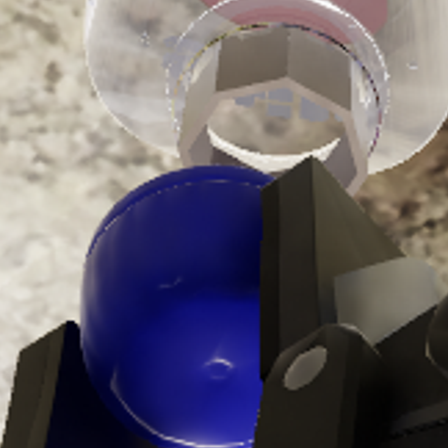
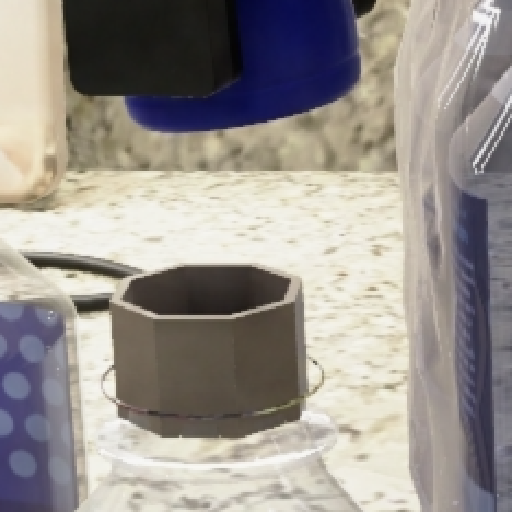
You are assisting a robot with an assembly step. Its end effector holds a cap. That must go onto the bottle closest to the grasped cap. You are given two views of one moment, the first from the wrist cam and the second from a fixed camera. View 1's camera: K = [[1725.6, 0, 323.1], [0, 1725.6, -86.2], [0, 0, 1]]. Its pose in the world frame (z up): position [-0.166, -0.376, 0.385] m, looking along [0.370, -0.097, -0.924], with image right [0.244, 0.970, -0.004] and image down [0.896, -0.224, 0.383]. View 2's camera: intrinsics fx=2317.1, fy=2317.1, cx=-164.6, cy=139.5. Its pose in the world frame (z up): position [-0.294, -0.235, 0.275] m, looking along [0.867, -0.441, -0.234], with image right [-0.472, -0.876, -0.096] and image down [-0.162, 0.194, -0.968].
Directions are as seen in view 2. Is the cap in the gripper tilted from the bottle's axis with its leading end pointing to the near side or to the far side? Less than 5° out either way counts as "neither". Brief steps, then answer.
Leading end at (245, 102)
10 mm back along its center line: (232, 30)
If it were straight, that would be at (241, 29)
The difference has a component of 0.5 px to the far side
At about 1.52 px/mm, that's 0.5 / 1.52 = 0.3 mm
Its back end leans asin(0.3 / 10) = 2° that way, so its leading end points to the near side
So: neither

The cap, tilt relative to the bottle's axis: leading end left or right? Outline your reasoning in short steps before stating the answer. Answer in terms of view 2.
Leading end at (245, 102)
10 mm back along its center line: (232, 30)
If it were straight, that would be at (241, 29)
The difference has a component of 9.3 px left
At about 7.65 px/mm, that's 9.3 / 7.65 = 1.2 mm
Its back end leans asin(1.2 / 10) = 7° that way, so its leading end points right
So: Right

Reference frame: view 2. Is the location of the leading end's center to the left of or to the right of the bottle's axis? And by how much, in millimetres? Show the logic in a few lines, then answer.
Leading end at (245, 102), bottle at (206, 289)
Gap along the axis ≈ 25.1 mm
Pushed straight on, it lands at (255, 282)
Its miss has a component of 50.2 px right
Scale that way ≈ 7.46 px/mm
Offset = 50.2 / 7.46 = 6.7 mm
So: 6.7 mm right

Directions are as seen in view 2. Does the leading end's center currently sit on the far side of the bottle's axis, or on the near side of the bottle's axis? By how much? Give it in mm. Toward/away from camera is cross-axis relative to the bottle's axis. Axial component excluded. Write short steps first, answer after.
View 2: leading end at (245, 102), bottle at (206, 289)
View 1: leading end at (210, 261), bottle at (273, 162)
Let g be the gap along the axis, d the offset away from view 2's camera, and s the offset to the right in view 2
s ≈ 6.7 mm
In view 2 it looks 24.5 mm out along the axis: 0.95 g + 0.31 d = 24.5
In view 1 it looks 12.7 mm out along the axis: 0.51 g + 0.81 d - 0.28 s = 12.7
Solving: g = 25.1 mm, d = 2.2 mm
So: 2.2 mm to the far side

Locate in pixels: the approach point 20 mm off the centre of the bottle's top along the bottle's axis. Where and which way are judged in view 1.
(268, 243)

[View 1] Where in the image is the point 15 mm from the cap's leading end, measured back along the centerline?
(215, 342)

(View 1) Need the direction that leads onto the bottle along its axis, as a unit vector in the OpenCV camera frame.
[0.00, -0.38, 0.92]

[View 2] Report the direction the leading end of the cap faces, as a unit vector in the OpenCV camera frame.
[0.21, 0.96, 0.18]

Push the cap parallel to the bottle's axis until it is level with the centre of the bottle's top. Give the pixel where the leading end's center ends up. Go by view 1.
(222, 158)

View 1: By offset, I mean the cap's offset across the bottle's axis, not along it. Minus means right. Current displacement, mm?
7.1 mm
